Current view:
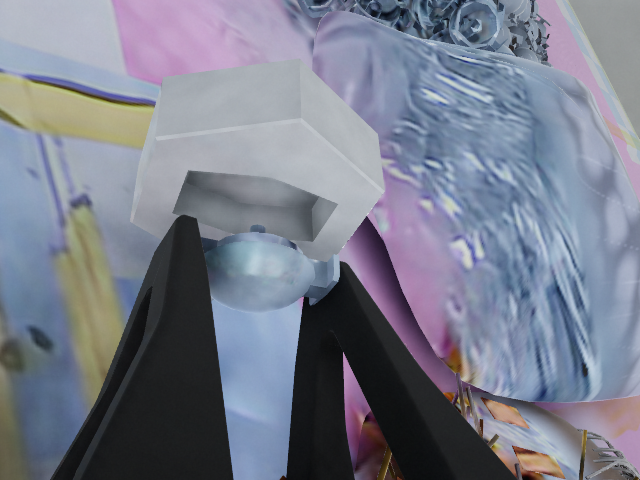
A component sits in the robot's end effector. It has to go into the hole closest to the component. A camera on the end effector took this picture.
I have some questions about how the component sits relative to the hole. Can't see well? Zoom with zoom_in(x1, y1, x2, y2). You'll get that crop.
zoom_in(110, 80, 430, 400)
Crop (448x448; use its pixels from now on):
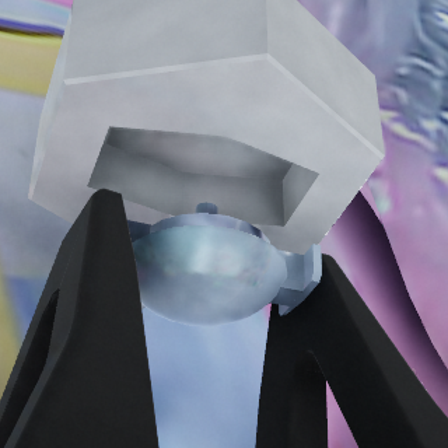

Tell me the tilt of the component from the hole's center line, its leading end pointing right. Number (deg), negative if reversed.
+1

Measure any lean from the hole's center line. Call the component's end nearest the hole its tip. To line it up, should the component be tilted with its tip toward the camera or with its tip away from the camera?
Tilt it 3° with its tip away from the camera.

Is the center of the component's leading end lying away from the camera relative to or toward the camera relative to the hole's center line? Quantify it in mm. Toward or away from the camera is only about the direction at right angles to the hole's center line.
1.6 mm toward

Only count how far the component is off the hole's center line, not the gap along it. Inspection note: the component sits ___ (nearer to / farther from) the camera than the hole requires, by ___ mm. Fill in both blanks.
Nearer to, 1.6 mm

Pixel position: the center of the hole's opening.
[203, 180]

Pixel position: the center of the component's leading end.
[206, 208]

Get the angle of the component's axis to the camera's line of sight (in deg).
56

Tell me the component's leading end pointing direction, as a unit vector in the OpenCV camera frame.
[-0.01, -0.84, 0.54]

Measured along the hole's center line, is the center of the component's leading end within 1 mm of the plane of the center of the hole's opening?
no

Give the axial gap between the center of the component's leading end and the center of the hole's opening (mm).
6.9

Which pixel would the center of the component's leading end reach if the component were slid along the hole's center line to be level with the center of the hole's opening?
[207, 174]

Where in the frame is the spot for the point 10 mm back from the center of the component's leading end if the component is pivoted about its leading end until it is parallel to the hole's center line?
[205, 262]
